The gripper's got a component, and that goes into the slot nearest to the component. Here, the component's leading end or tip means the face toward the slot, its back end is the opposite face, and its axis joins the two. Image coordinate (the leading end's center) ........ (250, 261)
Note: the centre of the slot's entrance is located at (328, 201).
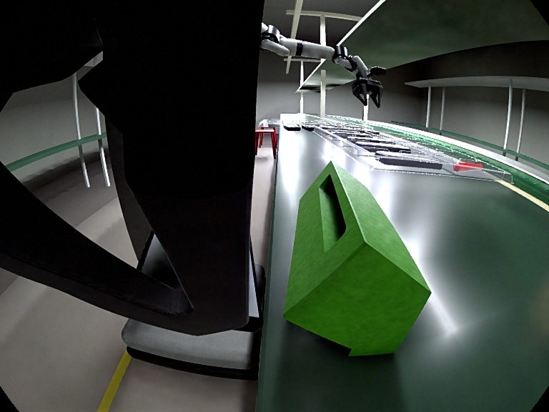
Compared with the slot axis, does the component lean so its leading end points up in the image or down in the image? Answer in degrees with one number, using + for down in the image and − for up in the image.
-14
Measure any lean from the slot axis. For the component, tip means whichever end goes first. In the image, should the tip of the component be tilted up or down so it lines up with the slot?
down
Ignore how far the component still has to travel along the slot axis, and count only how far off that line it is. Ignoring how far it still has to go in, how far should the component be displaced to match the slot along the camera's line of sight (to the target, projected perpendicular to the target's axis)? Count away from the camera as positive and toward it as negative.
+2.7 mm
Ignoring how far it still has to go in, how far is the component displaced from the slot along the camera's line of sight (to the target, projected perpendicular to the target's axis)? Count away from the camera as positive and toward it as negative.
-2.7 mm
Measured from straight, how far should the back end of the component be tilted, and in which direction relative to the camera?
16°, away from the camera
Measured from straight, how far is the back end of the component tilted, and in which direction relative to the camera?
16°, toward the camera
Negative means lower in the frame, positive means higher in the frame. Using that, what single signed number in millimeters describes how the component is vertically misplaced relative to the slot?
-31.7 mm
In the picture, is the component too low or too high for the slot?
It's too low in the picture.
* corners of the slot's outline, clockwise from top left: (329, 173), (347, 230), (324, 253), (318, 187)
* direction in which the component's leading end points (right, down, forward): [0.87, 0.32, 0.38]
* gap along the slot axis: 11.8 mm
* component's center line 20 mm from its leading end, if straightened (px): (200, 227)
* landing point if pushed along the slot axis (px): (280, 278)
